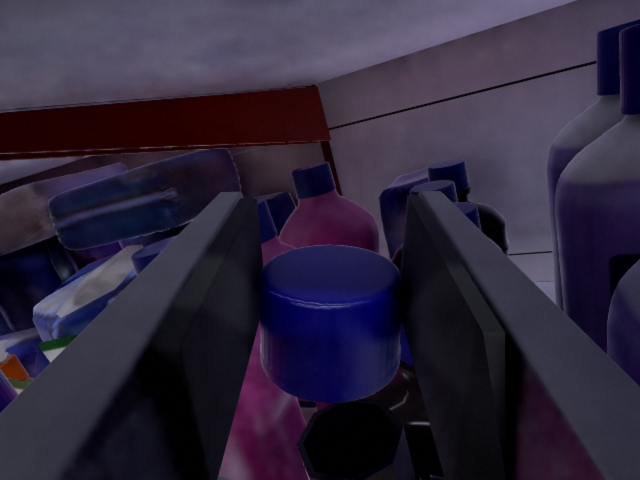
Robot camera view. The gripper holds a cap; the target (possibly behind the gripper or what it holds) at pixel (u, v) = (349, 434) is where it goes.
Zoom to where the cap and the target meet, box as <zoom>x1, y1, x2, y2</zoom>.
<zoom>180, 180, 470, 470</zoom>
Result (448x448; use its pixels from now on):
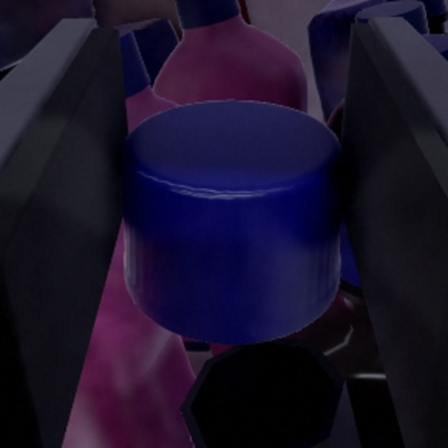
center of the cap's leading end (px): (231, 265)
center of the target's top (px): (261, 393)
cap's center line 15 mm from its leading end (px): (231, 166)
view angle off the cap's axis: 53°
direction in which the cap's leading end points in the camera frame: [0.01, 0.93, 0.36]
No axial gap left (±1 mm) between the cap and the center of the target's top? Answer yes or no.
no
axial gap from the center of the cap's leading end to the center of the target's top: 18.3 mm
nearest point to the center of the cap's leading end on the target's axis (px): (228, 284)
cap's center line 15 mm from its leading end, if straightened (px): (202, 167)
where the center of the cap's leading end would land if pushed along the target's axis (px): (262, 371)
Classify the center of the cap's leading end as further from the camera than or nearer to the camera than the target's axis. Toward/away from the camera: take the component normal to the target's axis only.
further
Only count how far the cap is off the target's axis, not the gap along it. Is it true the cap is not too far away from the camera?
No
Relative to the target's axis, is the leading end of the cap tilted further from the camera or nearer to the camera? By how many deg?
further, 5°
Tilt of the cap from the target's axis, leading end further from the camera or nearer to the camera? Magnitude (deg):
further, 5°
